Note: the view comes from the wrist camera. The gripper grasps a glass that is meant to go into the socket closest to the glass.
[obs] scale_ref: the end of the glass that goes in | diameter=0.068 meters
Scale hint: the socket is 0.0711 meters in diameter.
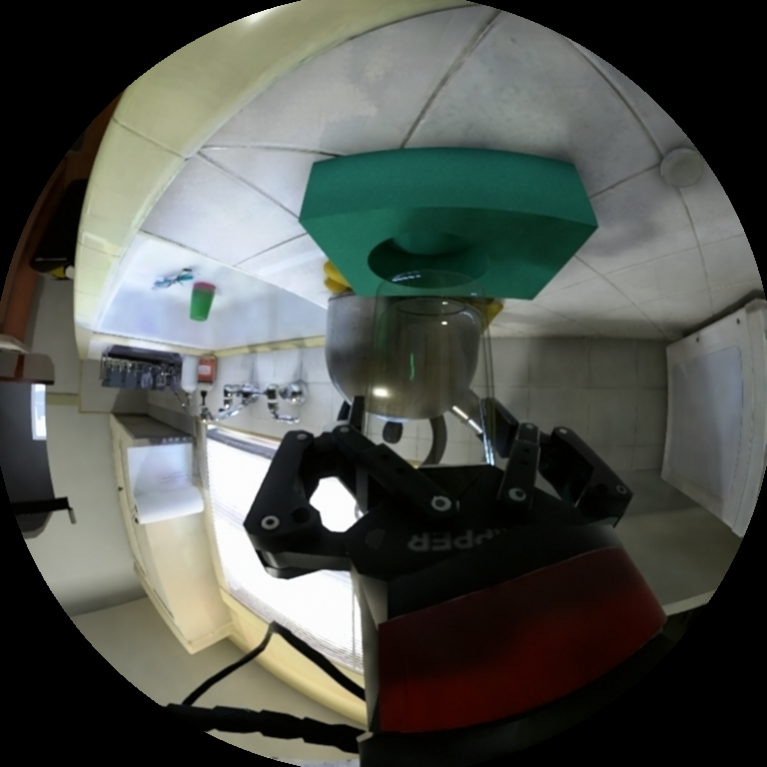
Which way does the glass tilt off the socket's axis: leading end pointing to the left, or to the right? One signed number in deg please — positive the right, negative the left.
-1

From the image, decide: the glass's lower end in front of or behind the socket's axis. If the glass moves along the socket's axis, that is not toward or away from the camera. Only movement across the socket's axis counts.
Behind

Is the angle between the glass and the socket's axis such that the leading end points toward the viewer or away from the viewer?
Toward

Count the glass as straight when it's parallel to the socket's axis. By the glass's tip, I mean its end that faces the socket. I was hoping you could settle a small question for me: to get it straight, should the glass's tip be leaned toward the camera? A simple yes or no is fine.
No
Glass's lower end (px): (430, 287)
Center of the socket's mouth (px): (428, 265)
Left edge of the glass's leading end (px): (380, 288)
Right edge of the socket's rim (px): (488, 267)
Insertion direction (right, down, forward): [0.04, -1.00, 0.04]
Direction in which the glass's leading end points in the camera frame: [0.02, -1.00, -0.03]
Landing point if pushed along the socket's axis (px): (430, 270)
